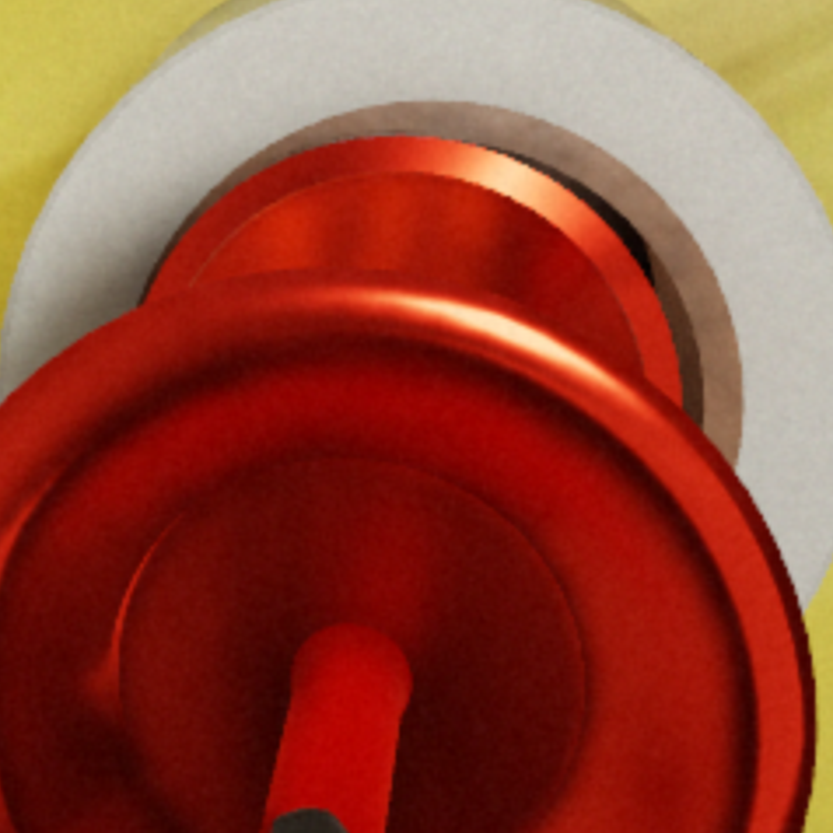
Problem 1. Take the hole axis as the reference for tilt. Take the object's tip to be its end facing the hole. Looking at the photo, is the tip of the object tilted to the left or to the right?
To the right.

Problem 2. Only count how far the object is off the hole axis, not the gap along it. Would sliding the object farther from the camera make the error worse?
No

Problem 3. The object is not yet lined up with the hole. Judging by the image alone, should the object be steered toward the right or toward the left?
Toward the right

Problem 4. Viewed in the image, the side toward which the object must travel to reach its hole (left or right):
Right

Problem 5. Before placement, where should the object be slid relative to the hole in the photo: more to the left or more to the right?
It should be slid more to the right.
